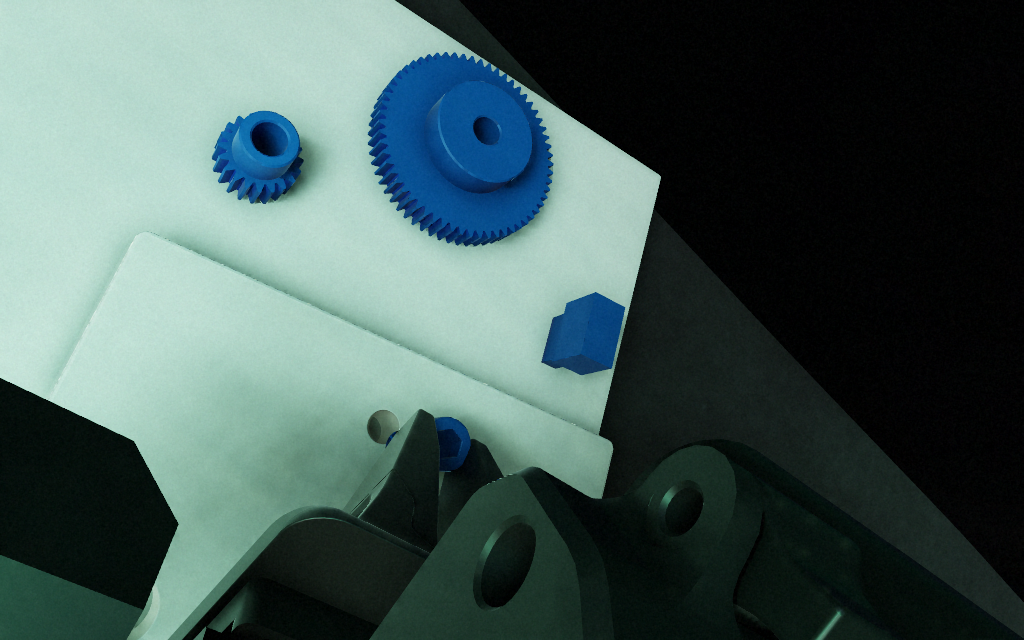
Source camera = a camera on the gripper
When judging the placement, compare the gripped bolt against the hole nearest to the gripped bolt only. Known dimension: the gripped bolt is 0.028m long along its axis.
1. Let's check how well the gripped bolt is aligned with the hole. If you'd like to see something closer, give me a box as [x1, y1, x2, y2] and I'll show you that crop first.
[350, 370, 490, 510]
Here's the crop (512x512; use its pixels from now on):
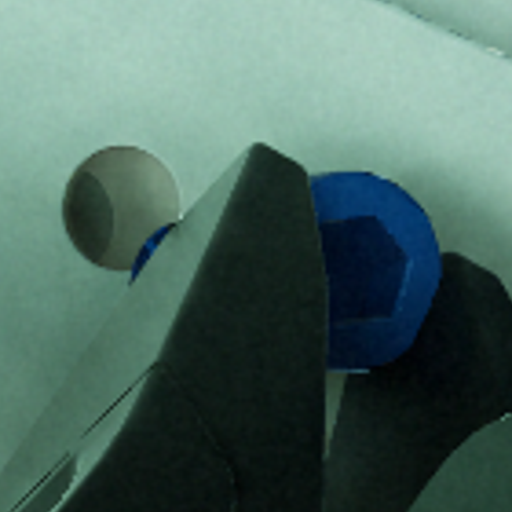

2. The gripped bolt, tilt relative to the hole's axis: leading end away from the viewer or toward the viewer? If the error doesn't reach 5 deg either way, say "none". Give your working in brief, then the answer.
If it were straight, the gripped bolt would be seen about 22° from end-on
It's seen about 23° from end-on
Its tail end leans 23 - 22 = 1° away from the viewer, so its leading end points toward the viewer
Answer: none

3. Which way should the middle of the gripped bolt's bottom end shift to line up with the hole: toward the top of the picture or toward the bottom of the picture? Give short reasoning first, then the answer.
Leading end at (180, 278), hole at (123, 207)
Gap along the axis ≈ 5.1 mm
Pushed straight in, it lands at (154, 282)
Its miss has a component of 78.5 px toward the bottom of the picture
Scale that way ≈ 13.66 px/mm
Offset = 78.5 / 13.66 = 5.7 mm
Answer: Up

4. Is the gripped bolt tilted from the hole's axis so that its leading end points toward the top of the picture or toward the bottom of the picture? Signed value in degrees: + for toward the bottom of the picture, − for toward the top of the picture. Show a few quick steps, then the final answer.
Leading end at (180, 278)
20 mm back along its center line: (300, 273)
If it were straight, that would be at (294, 263)
The difference has a component of 10.2 px toward the bottom of the picture
At about 15.28 px/mm, that's 10.2 / 15.28 = 0.7 mm
Its tail end leans asin(0.7 / 20) = 2° that way, so its leading end points toward the top of the picture
Answer: -2

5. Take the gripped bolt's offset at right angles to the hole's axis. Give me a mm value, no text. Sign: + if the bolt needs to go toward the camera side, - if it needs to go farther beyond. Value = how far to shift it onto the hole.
1.6

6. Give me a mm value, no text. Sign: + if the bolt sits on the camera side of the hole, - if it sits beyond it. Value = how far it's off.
-1.6

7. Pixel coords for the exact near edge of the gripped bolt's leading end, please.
(127, 288)

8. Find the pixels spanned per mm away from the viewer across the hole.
12.9

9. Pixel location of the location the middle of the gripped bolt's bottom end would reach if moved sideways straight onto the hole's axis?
(148, 202)

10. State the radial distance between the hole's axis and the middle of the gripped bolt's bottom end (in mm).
6.0
